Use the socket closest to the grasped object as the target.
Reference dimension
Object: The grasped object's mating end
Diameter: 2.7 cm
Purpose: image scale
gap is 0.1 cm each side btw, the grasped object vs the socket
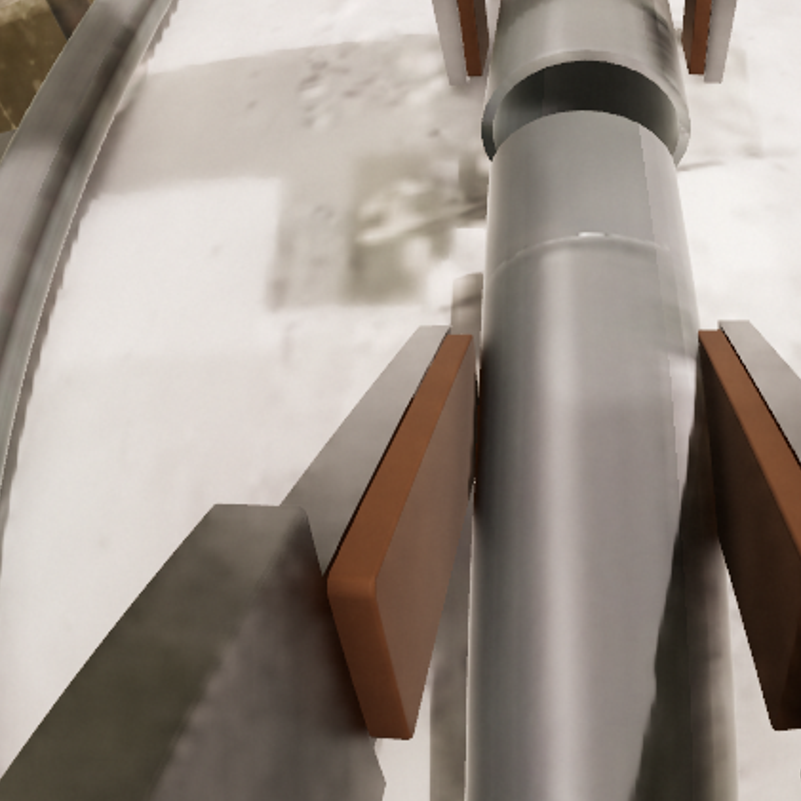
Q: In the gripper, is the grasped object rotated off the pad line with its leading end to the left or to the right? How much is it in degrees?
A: 0°
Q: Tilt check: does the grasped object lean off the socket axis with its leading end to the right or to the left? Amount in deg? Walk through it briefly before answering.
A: Leading end at [582, 181]
50 mm back along its center line: [587, 521]
If it were straight, that would be at [584, 521]
The difference has a component of 3.0 px to the right
At about 9.25 px/mm, that's 3.0 / 9.25 = 0.3 mm
Its tail end leans asin(0.3 / 50) = 0° that way
So: 0°
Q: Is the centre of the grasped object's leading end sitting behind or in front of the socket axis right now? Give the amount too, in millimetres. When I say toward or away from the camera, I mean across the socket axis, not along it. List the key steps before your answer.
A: Leading end at [582, 181], socket at [585, 133]
Gap along the axis ≈ 12.4 mm
Pushed straight in, it lands at [582, 125]
Its miss has a component of 8.1 px toward the viewer
Scale that way ≈ 4.72 px/mm
Offset = 8.1 / 4.72 = 1.7 mm
So: 1.7 mm in front
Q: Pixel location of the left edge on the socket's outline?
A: [492, 135]
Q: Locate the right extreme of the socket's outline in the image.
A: [679, 134]
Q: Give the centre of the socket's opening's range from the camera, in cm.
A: 11.4 cm
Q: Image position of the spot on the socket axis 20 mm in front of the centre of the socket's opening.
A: [586, 228]
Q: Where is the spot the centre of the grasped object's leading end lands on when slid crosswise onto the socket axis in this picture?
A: [586, 189]
